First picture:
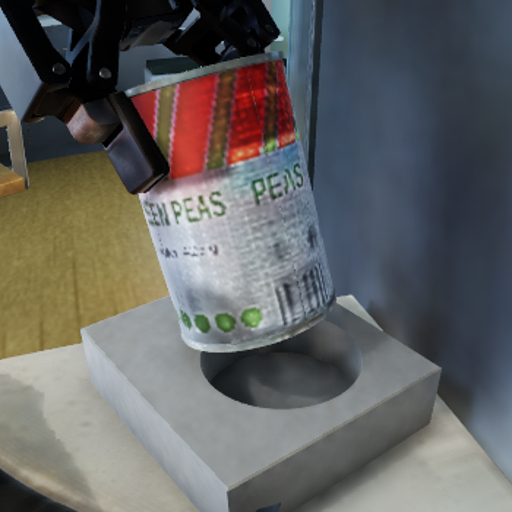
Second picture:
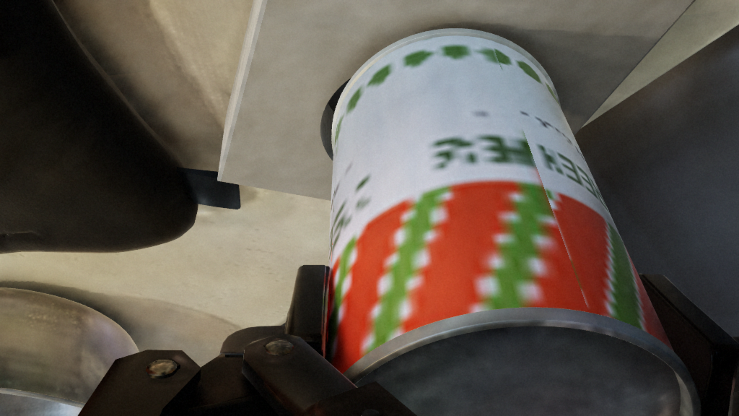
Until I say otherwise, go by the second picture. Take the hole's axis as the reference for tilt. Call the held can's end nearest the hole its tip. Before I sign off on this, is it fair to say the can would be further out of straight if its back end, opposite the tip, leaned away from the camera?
No

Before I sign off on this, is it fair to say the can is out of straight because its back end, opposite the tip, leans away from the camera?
No

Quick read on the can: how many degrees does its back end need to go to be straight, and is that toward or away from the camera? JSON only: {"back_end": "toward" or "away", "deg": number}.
{"back_end": "away", "deg": 17}

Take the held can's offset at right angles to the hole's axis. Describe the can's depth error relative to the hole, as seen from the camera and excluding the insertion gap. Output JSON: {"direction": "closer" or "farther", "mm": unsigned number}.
{"direction": "closer", "mm": 15.1}

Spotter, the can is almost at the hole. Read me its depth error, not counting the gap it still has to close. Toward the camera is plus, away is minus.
+15.1 mm

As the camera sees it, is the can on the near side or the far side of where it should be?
the near side

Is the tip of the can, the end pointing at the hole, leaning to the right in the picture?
No

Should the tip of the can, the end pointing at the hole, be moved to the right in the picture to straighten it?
Yes

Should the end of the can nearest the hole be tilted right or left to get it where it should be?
right

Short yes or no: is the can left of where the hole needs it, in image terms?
No
